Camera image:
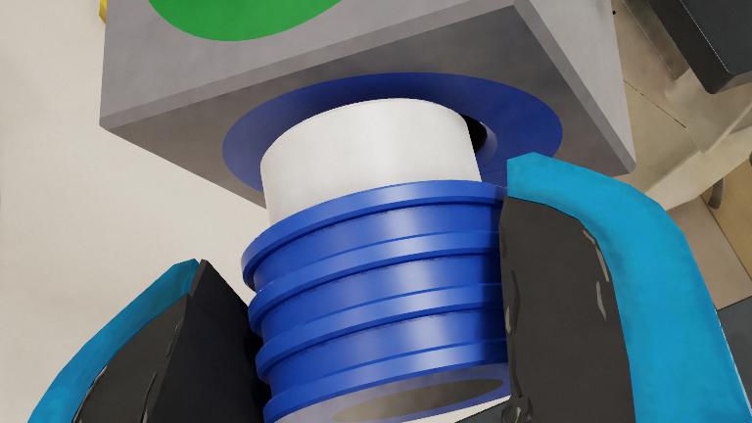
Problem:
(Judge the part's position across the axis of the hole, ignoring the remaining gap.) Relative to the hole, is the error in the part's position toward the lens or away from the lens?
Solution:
Toward the lens
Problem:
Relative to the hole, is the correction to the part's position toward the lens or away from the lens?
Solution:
Away from the lens
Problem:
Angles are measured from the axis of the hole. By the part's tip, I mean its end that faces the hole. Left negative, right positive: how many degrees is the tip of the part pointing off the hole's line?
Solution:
-8°
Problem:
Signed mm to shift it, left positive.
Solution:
-4.5 mm
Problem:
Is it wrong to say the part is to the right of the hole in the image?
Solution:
Yes
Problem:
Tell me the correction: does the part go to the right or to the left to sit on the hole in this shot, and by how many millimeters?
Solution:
To the right, 4.5 millimeters
